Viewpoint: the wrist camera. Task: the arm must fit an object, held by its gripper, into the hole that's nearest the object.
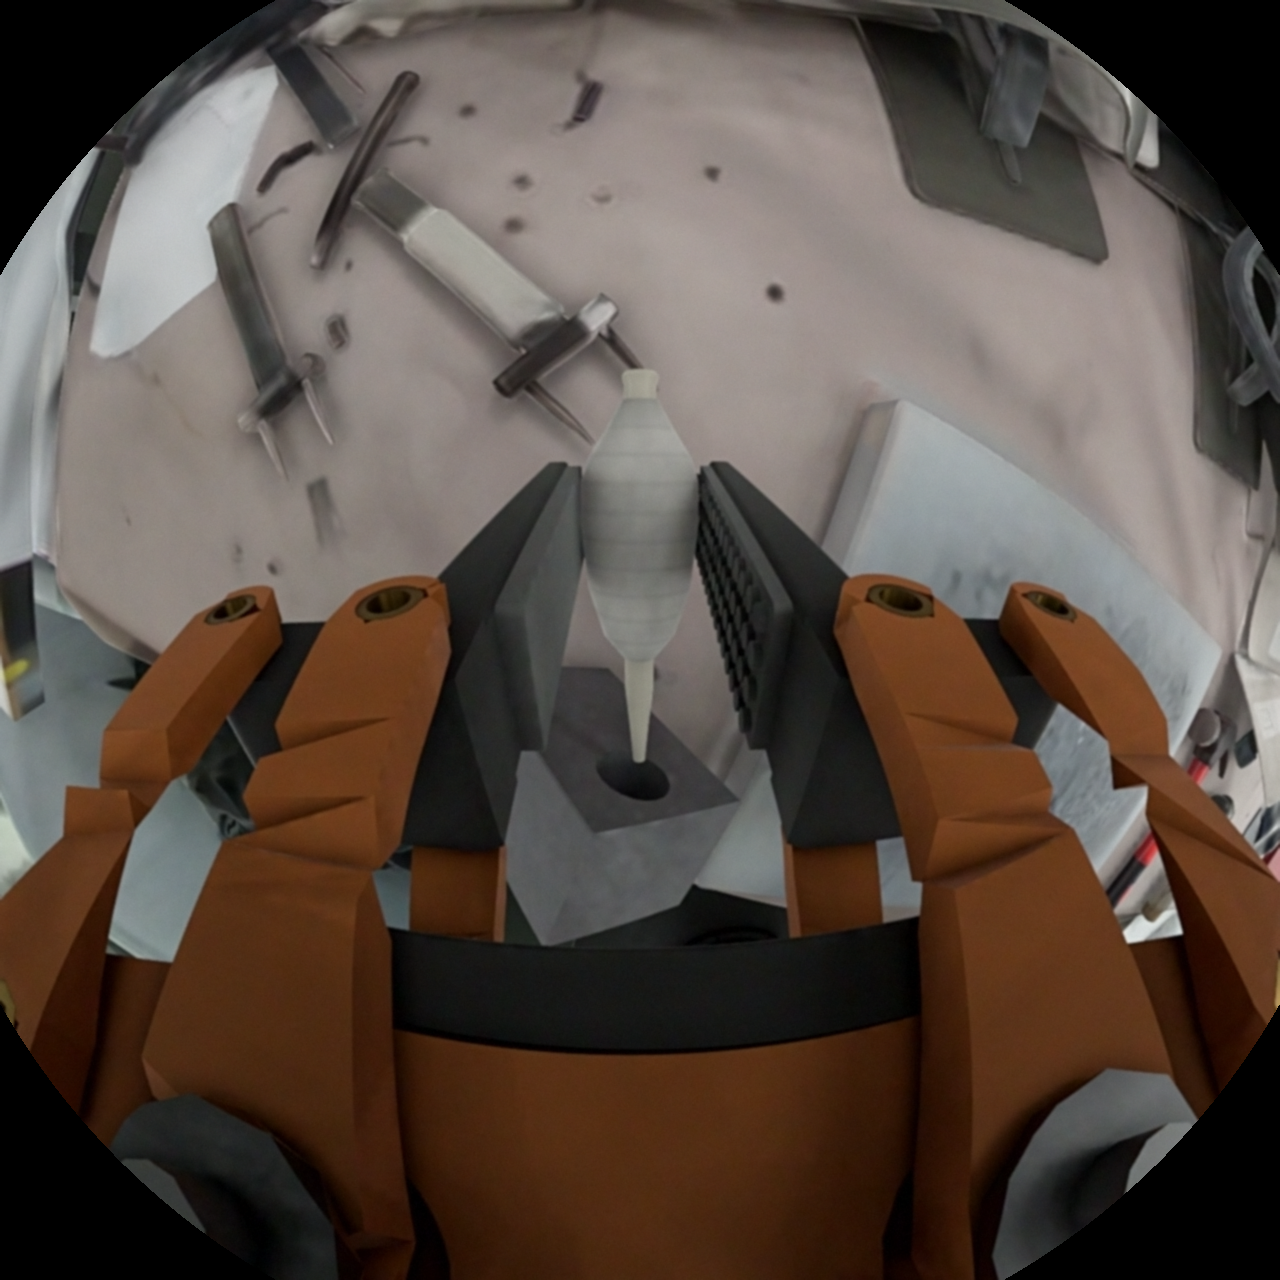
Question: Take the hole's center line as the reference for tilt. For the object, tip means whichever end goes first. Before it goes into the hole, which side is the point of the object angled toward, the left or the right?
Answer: It's angled toward the right.
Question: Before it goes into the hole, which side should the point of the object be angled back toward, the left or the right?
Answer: It should be angled back toward the left.
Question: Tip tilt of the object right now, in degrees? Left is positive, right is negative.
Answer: -19°
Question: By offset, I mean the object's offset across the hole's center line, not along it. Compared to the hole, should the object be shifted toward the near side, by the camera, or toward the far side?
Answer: Toward the near side, 1 mm.
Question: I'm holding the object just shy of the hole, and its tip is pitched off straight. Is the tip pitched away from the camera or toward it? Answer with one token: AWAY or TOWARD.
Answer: AWAY
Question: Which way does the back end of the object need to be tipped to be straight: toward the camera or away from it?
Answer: The back end needs to be tipped away from the camera.
